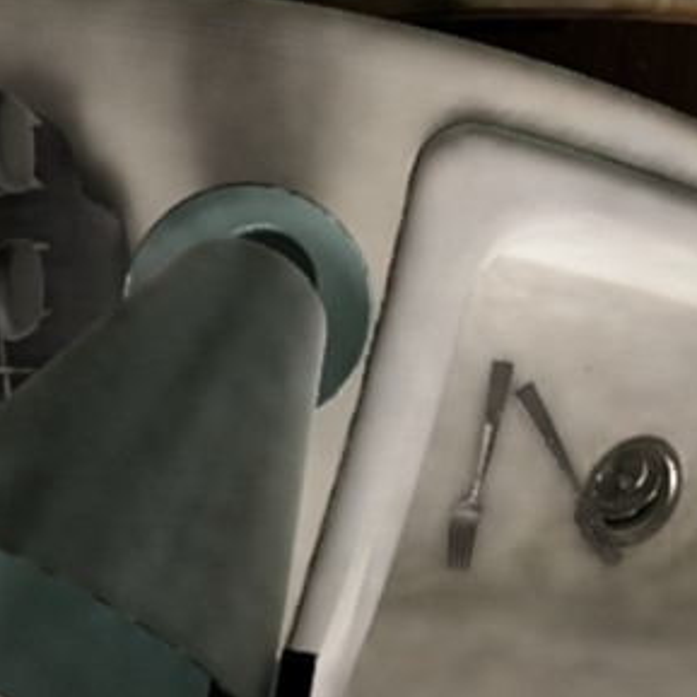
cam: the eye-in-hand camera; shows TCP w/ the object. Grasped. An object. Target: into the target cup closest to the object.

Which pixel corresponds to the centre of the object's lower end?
(239, 313)

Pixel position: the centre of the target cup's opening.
(246, 309)

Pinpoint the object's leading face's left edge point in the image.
(159, 301)

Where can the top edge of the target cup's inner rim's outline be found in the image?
(247, 185)

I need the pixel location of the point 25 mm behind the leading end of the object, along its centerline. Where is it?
(213, 359)

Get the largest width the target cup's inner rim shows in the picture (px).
244

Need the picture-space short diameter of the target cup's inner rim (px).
239

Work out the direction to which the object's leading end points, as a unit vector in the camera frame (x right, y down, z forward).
[0.34, -0.56, 0.75]

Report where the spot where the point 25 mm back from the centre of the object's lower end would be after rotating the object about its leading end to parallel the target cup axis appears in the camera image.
(231, 323)

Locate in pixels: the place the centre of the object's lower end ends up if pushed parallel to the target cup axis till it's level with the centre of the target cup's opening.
(244, 307)

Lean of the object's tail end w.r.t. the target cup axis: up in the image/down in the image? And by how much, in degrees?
26° down

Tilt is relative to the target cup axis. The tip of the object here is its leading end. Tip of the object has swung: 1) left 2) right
2

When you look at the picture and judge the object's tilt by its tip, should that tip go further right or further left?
The tip should go further left.

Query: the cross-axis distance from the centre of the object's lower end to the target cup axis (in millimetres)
1
